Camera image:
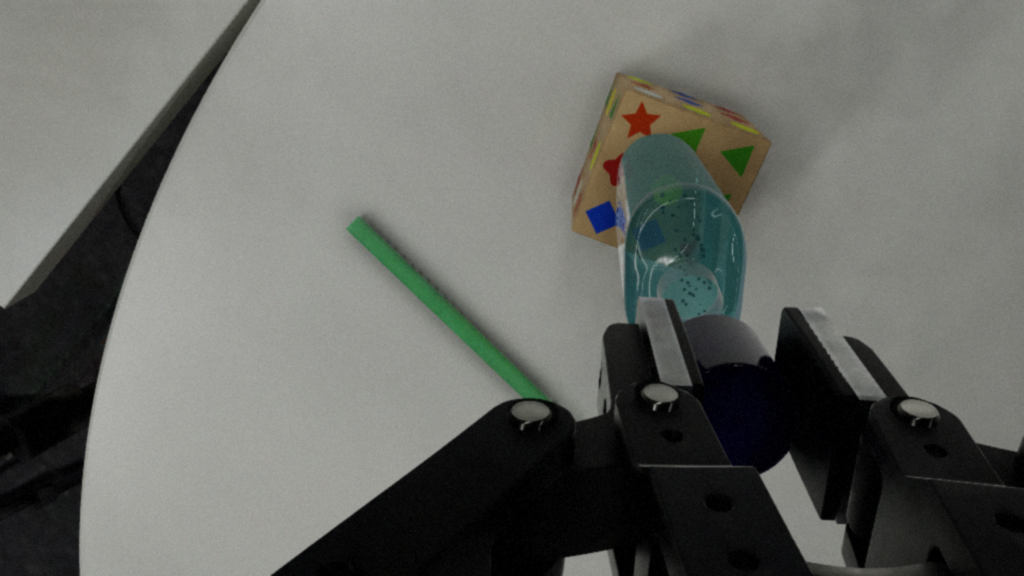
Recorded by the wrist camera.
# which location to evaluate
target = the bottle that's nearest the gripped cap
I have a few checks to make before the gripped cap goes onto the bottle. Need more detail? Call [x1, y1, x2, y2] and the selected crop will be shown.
[560, 180, 890, 510]
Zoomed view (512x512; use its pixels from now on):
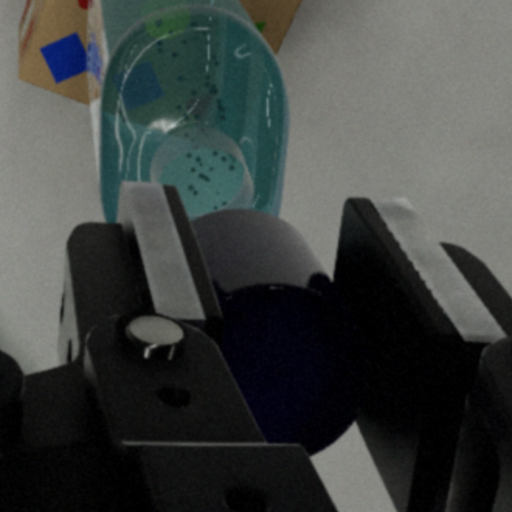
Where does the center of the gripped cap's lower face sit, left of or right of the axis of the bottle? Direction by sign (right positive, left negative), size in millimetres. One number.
0
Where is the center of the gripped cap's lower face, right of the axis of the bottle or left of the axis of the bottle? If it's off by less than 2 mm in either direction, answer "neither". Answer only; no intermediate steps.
neither
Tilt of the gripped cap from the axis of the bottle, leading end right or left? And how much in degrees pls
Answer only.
left, 1°
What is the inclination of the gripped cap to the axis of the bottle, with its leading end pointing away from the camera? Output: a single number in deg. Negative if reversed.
2
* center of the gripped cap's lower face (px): (234, 287)
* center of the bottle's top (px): (199, 172)
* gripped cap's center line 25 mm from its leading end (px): (266, 373)
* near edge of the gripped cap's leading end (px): (211, 211)
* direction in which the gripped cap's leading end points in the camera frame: [0.08, -0.31, 0.95]
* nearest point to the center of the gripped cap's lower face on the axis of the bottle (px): (234, 286)
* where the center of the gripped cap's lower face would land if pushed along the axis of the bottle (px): (199, 172)
